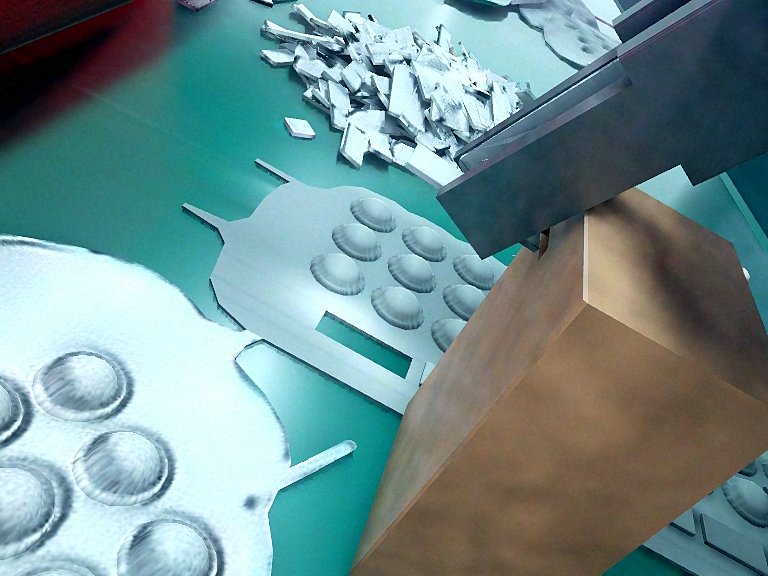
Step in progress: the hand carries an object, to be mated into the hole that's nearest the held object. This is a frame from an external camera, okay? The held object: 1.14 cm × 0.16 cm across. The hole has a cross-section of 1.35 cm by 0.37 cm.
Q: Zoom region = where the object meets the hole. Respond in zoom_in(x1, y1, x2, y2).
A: zoom_in(390, 80, 610, 300)
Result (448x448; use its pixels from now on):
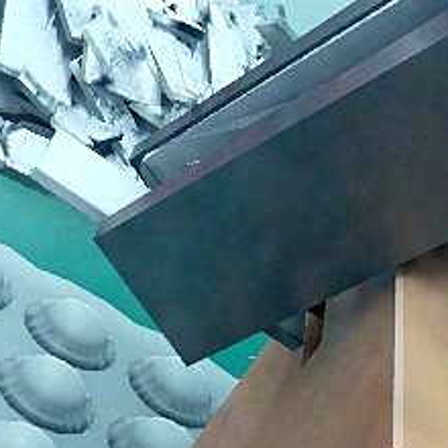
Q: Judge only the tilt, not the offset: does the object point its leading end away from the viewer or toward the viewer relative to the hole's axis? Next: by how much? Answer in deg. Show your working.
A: If it were straight, the object would be seen about 79° from end-on
It's seen about 76° from end-on
Its rear end leans 79 - 76 = 3° toward the viewer, so its leading end points away from the viewer
Final answer: Away, 3°
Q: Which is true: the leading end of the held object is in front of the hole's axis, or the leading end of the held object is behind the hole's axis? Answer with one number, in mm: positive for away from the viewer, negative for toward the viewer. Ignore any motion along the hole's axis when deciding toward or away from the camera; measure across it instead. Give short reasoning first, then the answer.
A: Leading end at [302, 323], hole at [314, 325]
Gap along the axis ≈ 1.3 mm
Pushed straight in, it lands at [313, 330]
Its miss has a component of 1.2 px toward the viewer
Scale that way ≈ 2.03 px/mm
Offset = 1.2 / 2.03 = 0.6 mm
Final answer: -0.6
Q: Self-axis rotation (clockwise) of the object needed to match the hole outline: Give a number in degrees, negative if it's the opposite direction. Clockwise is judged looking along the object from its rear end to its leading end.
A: 1
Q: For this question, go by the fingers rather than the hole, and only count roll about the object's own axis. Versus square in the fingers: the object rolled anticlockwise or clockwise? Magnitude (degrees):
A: Anticlockwise, 1°
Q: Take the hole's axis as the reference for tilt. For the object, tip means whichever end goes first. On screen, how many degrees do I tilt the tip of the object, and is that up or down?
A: 4°, up
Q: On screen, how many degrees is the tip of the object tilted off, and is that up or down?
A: 4°, down
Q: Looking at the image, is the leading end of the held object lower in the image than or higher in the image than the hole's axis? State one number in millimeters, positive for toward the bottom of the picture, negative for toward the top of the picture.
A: 0.5
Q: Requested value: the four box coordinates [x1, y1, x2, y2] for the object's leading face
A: [294, 294, 309, 355]
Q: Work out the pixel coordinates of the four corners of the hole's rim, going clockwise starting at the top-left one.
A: [328, 283], [321, 342], [300, 370], [308, 309]
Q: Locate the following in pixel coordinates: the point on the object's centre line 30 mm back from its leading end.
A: [60, 162]
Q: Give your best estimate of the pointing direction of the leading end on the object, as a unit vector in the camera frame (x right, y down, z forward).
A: [0.84, 0.54, 0.09]
